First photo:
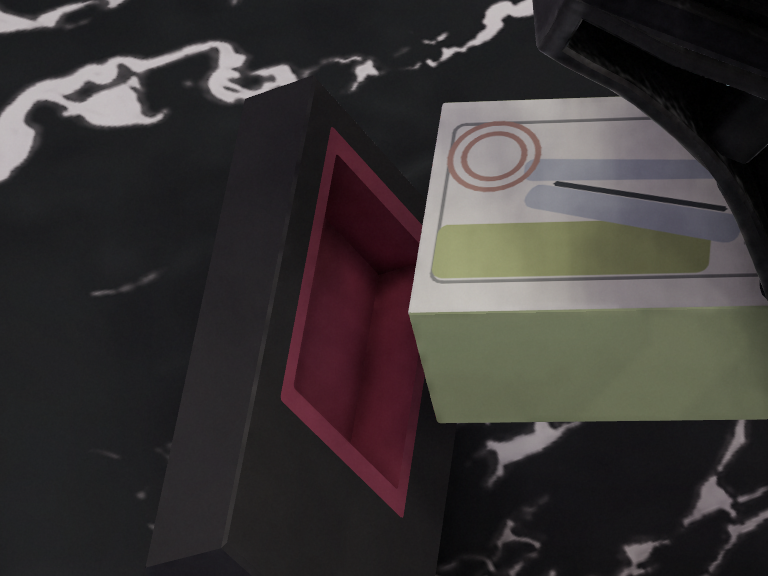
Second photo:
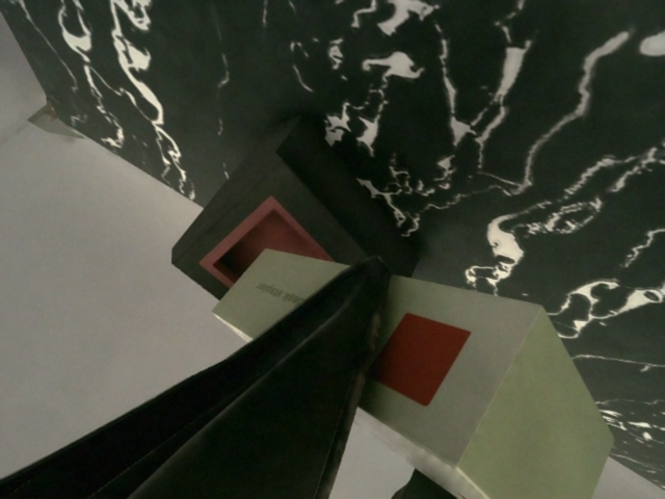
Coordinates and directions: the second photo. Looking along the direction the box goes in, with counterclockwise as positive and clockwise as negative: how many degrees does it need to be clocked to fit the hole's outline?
3°
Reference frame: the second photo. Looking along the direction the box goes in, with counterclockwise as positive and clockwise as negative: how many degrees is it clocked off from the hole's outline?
-3°
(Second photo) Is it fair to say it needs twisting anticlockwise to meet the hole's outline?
Yes
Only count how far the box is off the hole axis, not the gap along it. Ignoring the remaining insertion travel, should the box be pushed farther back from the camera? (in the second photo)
No.
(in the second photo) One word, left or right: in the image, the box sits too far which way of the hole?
left
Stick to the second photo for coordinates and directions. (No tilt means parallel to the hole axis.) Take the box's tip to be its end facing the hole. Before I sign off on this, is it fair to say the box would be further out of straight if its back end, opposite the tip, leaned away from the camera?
No
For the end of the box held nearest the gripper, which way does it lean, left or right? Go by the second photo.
right
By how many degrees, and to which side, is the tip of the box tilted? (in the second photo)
21° to the left
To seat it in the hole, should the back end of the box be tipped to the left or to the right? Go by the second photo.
left
